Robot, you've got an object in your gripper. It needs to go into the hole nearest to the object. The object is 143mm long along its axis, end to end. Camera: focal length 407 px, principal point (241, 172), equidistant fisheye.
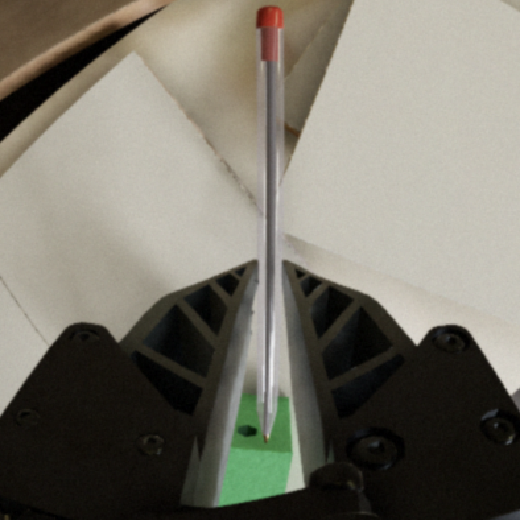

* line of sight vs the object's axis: 41 deg

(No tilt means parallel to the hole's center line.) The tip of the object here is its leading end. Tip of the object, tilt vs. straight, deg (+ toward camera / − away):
-12°

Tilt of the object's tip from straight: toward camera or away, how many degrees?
Away, 12°
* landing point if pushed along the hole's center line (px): (265, 444)

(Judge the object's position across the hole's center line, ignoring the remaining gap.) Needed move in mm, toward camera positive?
-7.8 mm

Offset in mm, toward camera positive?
7.8 mm
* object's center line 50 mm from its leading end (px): (268, 336)
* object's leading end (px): (265, 443)

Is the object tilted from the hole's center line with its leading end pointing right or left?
right

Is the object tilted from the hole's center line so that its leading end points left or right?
right
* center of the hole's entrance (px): (247, 430)
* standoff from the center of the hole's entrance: 0.6 mm
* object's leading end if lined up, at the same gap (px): (247, 429)
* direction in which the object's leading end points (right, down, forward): [0.01, 0.98, 0.19]
